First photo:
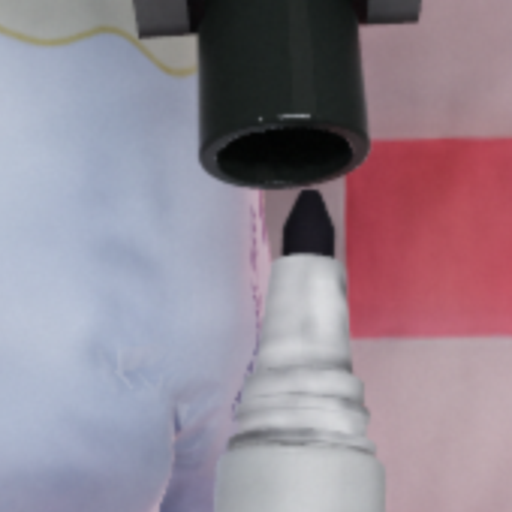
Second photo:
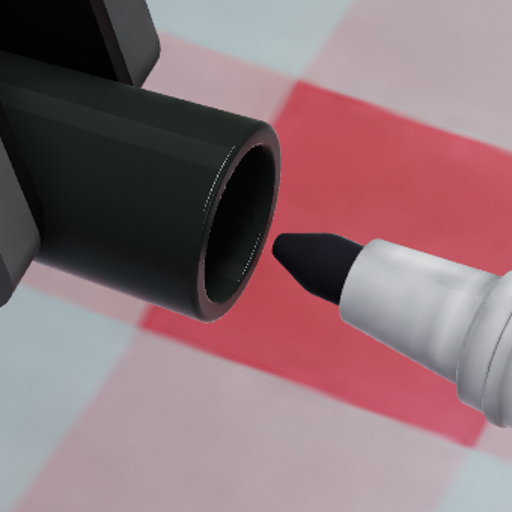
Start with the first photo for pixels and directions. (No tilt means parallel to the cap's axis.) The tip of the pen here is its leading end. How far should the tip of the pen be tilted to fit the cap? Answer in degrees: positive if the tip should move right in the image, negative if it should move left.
-5.1°
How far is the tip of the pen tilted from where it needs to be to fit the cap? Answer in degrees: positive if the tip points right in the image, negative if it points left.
+5.1°
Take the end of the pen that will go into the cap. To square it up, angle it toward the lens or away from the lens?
Away from the lens
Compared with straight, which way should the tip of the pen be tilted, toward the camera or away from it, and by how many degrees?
Away from the camera, 2.1°
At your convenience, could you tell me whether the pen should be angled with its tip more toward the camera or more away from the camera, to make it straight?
Away
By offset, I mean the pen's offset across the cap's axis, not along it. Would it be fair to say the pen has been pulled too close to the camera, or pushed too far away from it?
pushed
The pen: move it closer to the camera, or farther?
Closer
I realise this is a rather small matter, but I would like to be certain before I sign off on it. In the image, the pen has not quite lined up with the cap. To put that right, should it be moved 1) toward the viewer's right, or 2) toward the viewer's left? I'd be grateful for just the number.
2
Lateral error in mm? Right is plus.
2.3 mm
